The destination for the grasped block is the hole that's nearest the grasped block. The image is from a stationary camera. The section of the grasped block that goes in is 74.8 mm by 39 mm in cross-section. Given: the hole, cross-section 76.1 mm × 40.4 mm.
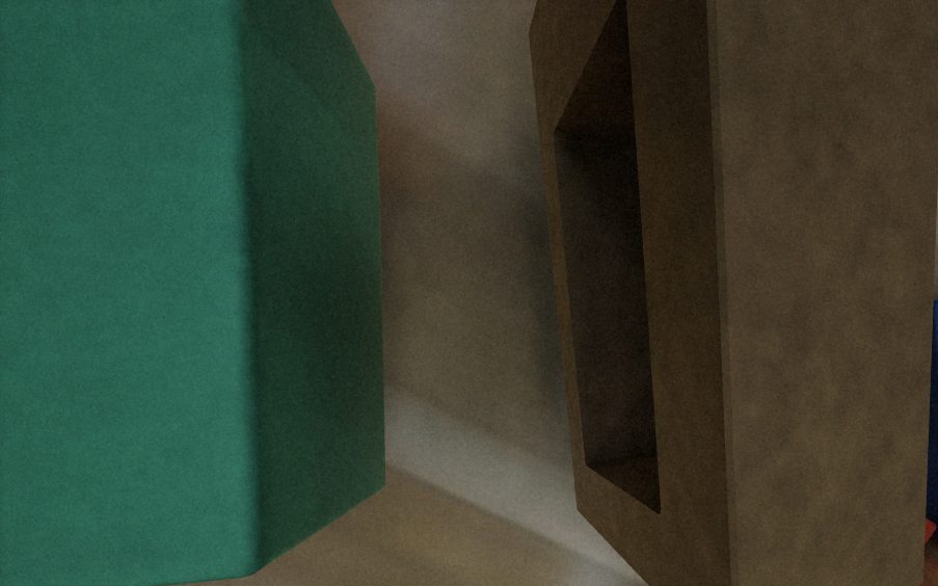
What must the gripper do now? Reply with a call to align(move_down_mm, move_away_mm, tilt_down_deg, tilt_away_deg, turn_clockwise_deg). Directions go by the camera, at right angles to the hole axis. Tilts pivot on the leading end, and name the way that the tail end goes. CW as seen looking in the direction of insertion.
align(4.3, 1.1, 4, -12, 3)
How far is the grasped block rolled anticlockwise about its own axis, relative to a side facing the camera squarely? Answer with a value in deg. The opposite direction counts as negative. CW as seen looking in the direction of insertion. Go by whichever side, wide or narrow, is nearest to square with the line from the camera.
14
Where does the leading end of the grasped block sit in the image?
(337, 261)
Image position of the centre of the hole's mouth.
(599, 295)
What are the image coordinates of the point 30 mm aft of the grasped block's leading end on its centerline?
(29, 232)
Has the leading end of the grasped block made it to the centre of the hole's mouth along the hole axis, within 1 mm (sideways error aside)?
no
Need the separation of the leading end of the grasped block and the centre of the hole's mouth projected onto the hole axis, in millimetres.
39.2 mm
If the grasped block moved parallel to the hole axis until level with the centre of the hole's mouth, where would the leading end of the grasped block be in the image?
(600, 272)
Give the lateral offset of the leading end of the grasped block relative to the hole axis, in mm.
4.4 mm
